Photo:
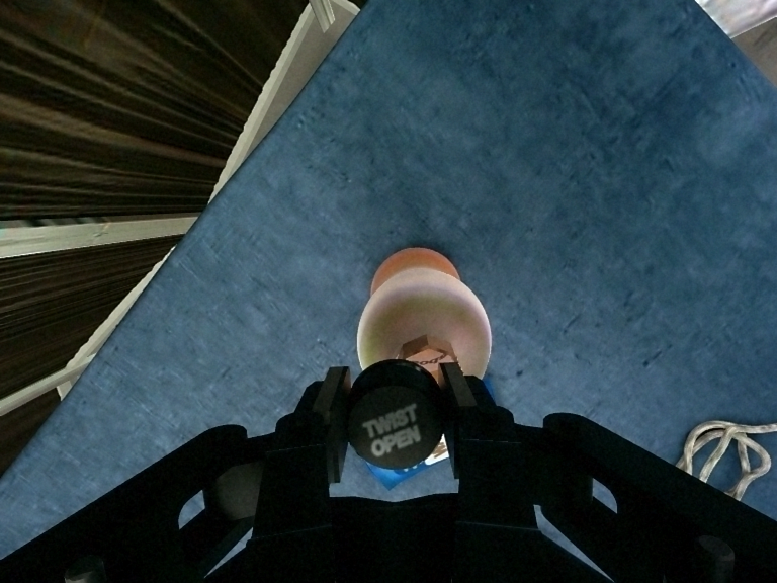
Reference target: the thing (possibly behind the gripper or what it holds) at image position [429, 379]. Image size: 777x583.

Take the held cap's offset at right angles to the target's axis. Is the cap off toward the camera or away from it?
away

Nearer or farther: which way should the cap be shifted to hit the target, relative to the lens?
Nearer

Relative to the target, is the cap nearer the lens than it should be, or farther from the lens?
Farther

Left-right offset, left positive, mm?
13.3 mm

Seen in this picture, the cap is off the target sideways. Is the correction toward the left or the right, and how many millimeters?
Toward the right, 13.3 mm

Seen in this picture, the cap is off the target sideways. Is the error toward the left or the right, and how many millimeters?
Toward the left, 13.3 mm
